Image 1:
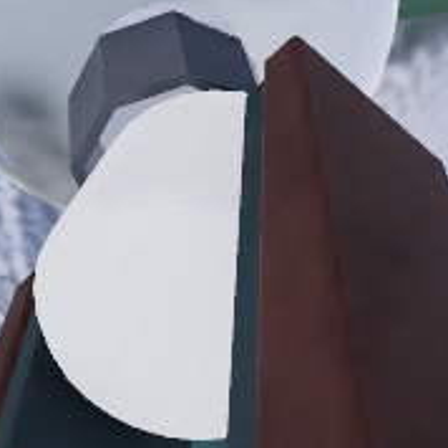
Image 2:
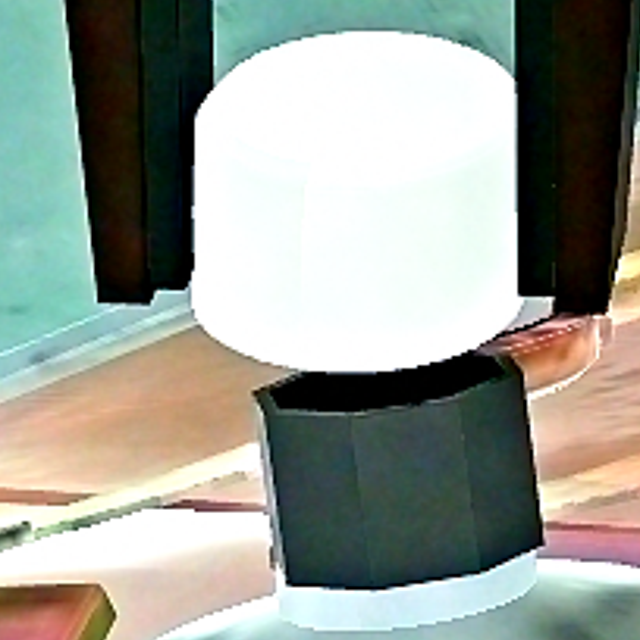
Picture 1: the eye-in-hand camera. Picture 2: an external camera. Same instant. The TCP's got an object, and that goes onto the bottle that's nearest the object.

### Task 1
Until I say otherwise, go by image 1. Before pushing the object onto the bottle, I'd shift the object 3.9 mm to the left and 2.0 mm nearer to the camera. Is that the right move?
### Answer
No. Swing the object's tail end 16° to the right and 7° further from the camera, pivoting on its leading end. Then make that move, and slide it straight on.
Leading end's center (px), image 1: (227, 212)
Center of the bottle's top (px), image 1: (179, 166)
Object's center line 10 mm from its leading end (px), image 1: (212, 269)
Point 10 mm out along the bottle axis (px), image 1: (190, 223)
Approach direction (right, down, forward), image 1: [-0.15, -0.47, 0.87]
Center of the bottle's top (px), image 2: (384, 382)
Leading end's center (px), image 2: (357, 292)
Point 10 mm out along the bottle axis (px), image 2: (369, 266)
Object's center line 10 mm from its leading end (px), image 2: (355, 187)
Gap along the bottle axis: 7.0 mm
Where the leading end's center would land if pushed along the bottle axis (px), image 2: (368, 373)
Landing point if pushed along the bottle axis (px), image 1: (218, 173)
